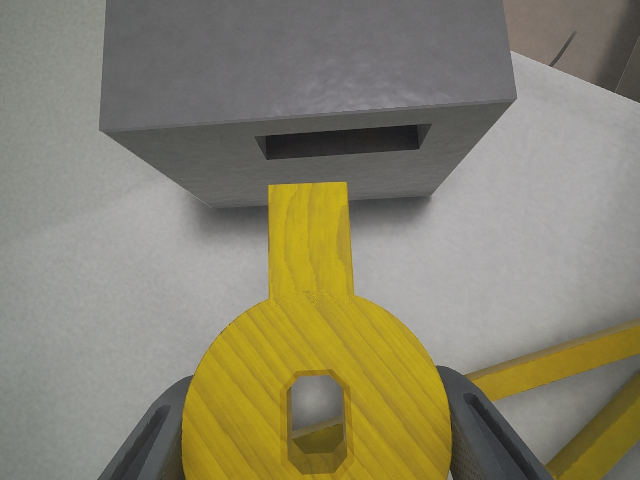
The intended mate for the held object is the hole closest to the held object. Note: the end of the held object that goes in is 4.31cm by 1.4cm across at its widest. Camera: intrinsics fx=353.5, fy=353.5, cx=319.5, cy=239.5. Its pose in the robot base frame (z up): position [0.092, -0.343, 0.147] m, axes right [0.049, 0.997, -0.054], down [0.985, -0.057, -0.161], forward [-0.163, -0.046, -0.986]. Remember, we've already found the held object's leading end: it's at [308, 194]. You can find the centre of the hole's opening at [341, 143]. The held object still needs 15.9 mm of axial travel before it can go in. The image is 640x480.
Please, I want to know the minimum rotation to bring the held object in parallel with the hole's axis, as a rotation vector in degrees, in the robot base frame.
[0, 5, 0]
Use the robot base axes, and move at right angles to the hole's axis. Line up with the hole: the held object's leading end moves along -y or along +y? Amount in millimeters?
9 mm +y
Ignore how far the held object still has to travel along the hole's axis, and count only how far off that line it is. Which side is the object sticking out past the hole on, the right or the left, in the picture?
left
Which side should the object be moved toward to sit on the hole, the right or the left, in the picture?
right
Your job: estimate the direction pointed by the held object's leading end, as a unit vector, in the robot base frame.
[-1.00, 0.00, -0.09]
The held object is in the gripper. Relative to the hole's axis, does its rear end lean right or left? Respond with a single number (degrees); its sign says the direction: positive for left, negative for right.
0
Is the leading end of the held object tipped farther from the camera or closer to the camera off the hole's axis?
farther
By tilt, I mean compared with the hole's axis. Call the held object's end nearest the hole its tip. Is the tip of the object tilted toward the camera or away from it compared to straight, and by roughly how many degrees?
Away from the camera, 5°
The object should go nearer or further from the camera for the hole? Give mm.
Further, 7 mm.
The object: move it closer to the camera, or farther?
Farther
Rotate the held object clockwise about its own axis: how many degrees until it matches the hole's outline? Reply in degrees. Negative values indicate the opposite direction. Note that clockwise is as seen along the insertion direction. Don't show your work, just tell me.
-3
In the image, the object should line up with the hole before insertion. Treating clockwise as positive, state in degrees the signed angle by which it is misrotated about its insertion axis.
+3°
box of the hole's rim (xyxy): [253, 123, 432, 160]
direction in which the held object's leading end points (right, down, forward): [-0.04, -0.97, 0.25]
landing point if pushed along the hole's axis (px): [305, 133]
